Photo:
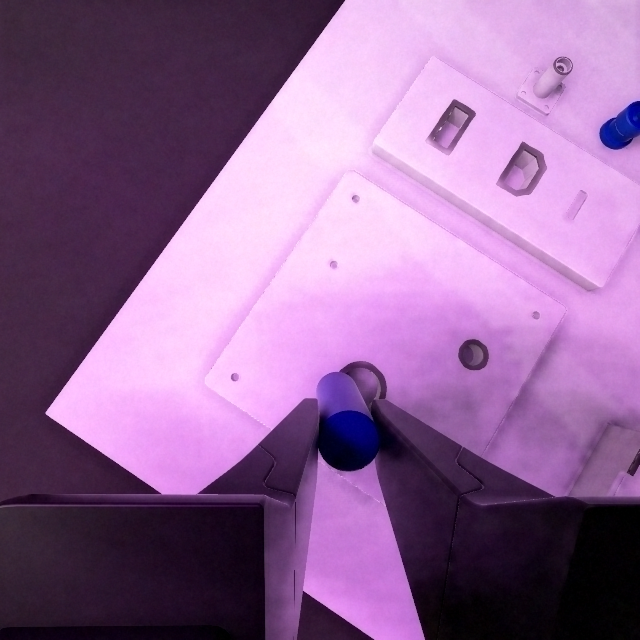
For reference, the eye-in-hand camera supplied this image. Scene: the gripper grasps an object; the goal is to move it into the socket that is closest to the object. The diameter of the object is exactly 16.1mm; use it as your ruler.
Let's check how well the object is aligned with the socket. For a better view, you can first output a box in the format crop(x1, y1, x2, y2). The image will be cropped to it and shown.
crop(250, 300, 430, 480)
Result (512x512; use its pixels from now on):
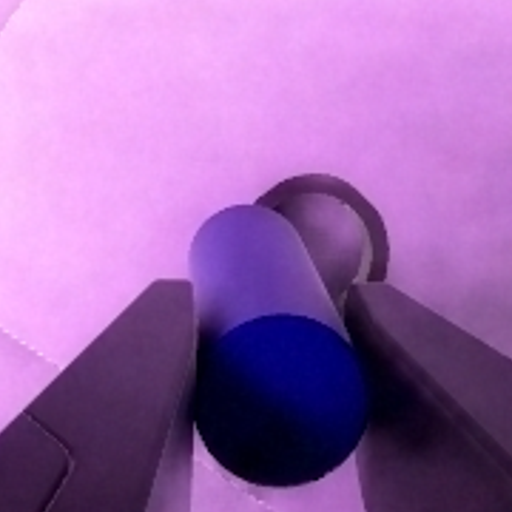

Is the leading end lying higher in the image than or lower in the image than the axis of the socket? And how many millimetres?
Lower, 0.5 mm

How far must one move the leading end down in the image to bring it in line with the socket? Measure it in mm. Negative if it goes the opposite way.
-0.5

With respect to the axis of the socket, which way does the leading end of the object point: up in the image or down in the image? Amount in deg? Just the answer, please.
Up, 8.9°

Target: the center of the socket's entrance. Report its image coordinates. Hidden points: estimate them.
(313, 253)

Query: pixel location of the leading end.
(246, 261)

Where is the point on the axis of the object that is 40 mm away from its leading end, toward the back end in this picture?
(273, 366)

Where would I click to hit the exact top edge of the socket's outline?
(312, 192)

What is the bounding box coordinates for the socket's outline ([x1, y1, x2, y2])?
[253, 192, 372, 314]

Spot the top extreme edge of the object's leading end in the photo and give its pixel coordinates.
(246, 203)

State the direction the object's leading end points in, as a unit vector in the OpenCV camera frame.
[-0.02, -0.06, 1.00]

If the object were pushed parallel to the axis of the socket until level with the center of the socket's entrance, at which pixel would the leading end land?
(243, 257)

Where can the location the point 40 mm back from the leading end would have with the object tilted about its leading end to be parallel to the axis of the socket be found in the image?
(276, 302)
